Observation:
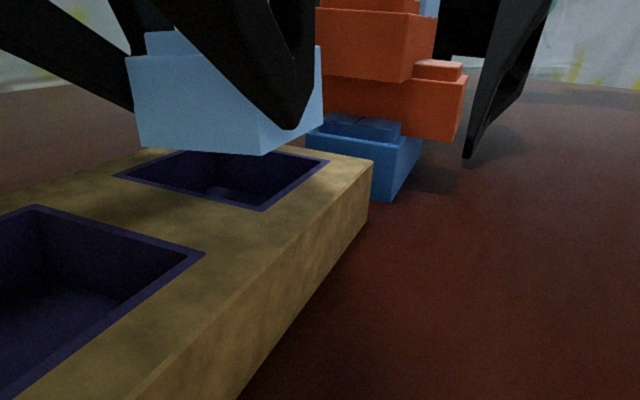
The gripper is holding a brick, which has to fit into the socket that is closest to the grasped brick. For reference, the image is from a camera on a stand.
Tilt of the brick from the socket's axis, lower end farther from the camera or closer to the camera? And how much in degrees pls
3 degrees closer

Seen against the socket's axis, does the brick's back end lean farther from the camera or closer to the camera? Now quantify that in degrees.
3 degrees farther

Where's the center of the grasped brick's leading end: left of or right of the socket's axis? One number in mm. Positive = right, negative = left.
1.8

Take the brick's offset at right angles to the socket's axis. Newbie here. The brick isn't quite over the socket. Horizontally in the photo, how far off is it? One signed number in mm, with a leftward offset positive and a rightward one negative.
-1.8 mm

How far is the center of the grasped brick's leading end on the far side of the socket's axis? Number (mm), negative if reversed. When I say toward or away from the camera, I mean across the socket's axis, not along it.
-0.5

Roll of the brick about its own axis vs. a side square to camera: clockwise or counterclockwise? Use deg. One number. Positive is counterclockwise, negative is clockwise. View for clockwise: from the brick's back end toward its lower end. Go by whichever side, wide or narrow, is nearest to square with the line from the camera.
-35

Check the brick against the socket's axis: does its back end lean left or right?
left

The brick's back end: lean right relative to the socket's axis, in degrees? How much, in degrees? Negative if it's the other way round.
-6

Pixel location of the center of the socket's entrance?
x=231, y=167

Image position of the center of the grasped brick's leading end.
x=238, y=134

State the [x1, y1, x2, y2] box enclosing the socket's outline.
[123, 140, 322, 206]

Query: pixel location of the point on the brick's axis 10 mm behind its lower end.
x=233, y=92

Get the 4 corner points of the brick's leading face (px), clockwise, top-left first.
x=140, y=146, x=222, y=119, x=324, y=123, x=262, y=156

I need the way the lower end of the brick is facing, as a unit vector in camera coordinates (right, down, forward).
[0.04, 0.93, 0.37]

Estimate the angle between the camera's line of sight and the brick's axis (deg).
78

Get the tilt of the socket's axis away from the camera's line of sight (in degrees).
71

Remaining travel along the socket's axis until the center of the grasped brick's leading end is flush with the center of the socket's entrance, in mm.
8.6 mm

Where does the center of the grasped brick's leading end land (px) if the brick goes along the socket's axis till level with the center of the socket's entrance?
x=238, y=168

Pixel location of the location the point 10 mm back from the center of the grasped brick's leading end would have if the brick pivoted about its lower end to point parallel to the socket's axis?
x=238, y=92
